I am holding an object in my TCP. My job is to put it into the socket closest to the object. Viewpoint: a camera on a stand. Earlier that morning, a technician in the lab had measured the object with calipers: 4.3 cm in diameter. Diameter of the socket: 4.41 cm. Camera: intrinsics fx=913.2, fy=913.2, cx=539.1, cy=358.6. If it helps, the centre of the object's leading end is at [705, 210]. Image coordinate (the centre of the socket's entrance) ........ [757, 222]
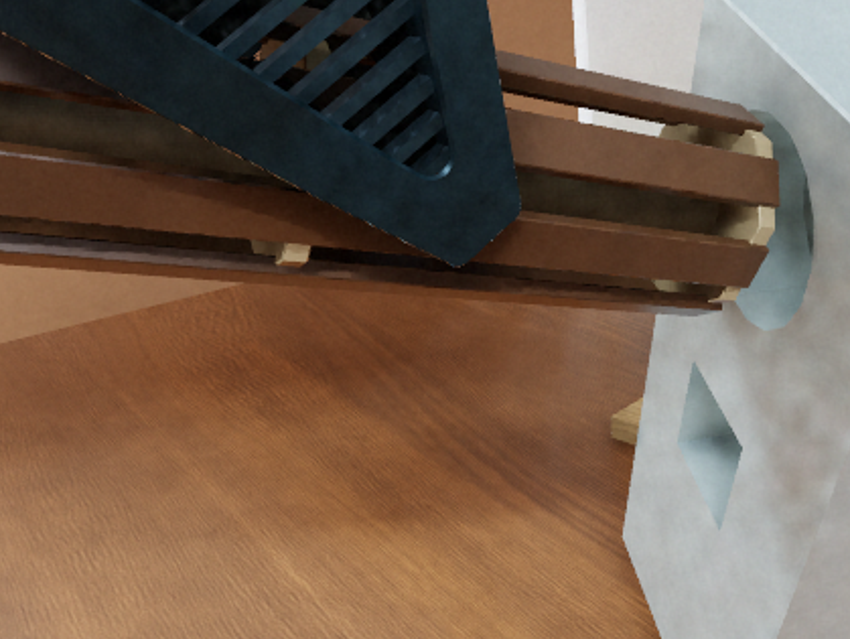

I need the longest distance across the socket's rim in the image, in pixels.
220
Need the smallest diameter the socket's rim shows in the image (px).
98
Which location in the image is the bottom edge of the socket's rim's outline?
[766, 331]
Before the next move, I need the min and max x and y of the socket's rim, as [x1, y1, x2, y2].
[713, 110, 813, 329]
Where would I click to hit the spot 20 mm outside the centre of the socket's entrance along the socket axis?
[665, 233]
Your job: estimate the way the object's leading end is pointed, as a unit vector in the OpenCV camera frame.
[0.87, 0.04, 0.49]
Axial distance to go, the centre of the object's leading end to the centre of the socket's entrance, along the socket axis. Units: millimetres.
9.6 mm
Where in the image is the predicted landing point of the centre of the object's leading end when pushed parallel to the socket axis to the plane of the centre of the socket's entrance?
[748, 205]
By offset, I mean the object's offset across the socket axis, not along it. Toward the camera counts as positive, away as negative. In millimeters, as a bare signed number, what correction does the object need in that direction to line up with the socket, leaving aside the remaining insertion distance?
3.6
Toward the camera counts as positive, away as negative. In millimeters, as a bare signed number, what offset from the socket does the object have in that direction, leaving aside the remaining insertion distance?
-3.6
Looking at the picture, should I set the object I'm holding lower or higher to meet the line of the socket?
lower
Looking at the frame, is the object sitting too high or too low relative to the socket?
Too high
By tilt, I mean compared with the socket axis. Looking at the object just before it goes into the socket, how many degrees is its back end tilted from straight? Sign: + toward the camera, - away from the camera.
+17°
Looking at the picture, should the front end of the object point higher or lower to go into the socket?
higher
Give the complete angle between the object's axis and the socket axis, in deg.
20
